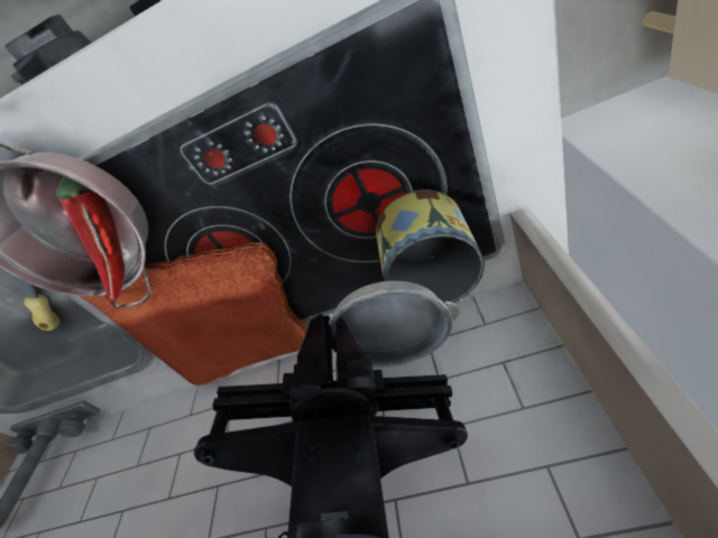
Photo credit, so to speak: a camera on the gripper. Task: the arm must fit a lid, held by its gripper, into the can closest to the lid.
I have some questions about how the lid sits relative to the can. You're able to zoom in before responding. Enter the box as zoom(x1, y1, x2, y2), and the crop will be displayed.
zoom(230, 110, 610, 490)
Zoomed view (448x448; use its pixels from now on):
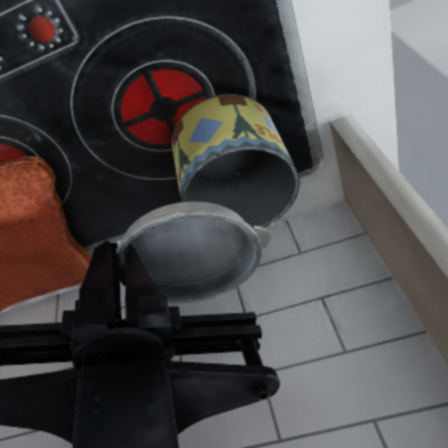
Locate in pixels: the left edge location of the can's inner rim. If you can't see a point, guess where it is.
[186, 207]
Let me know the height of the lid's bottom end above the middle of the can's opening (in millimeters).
39.8
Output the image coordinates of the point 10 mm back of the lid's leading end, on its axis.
[188, 264]
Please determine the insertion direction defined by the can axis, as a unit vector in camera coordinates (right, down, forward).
[-0.07, -0.65, 0.75]
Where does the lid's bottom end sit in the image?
[185, 245]
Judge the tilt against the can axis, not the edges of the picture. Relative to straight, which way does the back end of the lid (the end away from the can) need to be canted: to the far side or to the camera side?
Camera side
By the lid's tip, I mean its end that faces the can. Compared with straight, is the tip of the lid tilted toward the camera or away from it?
The tip is tilted 3° toward the camera.
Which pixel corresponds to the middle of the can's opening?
[240, 194]
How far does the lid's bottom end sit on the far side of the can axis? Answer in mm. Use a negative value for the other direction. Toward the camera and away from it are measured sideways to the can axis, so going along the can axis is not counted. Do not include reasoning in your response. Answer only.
-15.2
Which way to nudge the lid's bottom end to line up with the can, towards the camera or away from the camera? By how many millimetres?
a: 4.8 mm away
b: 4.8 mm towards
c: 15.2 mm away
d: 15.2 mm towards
c
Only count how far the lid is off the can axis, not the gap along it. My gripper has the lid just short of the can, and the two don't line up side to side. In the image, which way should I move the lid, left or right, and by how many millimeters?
Right, 31.8 mm
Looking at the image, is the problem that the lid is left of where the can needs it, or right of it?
It's left of it.
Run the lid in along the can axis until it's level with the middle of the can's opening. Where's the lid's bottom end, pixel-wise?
[176, 188]
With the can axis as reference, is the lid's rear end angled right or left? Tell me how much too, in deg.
1° left
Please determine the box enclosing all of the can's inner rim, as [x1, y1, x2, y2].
[185, 150, 295, 232]
